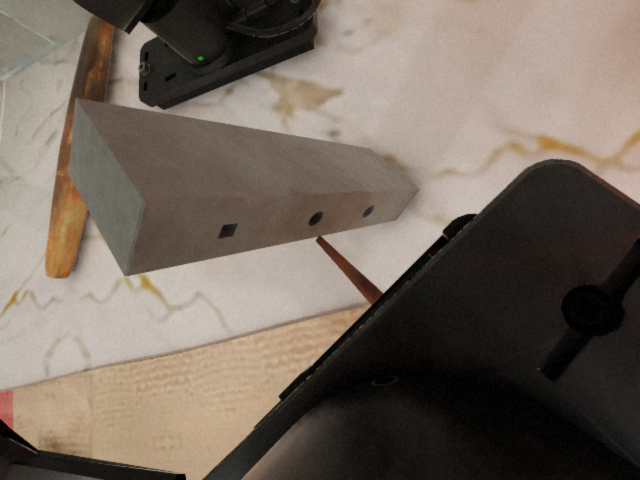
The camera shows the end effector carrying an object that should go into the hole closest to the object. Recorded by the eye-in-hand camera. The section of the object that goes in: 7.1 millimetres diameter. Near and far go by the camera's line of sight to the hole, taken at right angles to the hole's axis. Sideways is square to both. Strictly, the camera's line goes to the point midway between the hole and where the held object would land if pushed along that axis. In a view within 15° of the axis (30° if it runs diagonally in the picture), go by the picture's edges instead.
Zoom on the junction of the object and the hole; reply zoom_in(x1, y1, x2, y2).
zoom_in(290, 190, 390, 290)
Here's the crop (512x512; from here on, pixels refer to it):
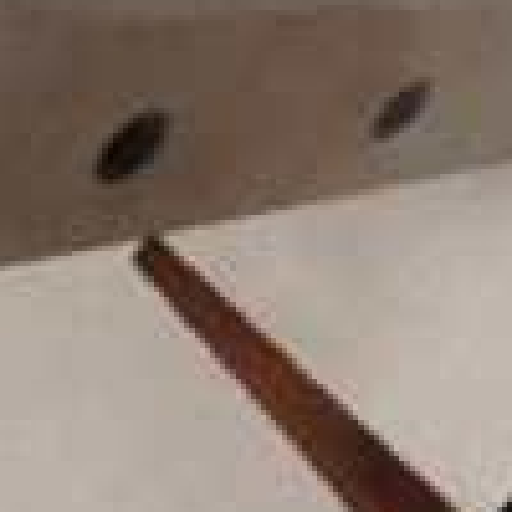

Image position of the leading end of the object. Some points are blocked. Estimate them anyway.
(140, 244)

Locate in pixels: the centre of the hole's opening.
(133, 147)

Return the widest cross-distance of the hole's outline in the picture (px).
97 px

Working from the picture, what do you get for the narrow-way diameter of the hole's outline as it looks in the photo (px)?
42 px

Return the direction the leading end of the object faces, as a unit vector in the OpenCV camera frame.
[-0.68, -0.70, 0.22]

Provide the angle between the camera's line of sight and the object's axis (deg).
76.8°

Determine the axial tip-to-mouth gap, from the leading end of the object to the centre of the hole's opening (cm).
0.53 cm

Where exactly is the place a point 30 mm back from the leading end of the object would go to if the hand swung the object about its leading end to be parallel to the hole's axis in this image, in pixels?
(369, 490)

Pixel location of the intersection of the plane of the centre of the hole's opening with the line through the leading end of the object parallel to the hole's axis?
(103, 204)

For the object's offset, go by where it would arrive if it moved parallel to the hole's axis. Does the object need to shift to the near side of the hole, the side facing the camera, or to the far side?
near

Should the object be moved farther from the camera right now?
No

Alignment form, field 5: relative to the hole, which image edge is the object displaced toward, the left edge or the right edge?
Left edge

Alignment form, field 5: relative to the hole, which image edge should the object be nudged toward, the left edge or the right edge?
Right edge

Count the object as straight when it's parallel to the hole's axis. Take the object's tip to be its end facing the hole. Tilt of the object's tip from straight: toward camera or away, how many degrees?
Toward, 9.9°

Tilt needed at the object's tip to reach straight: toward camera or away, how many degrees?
Away, 9.9°
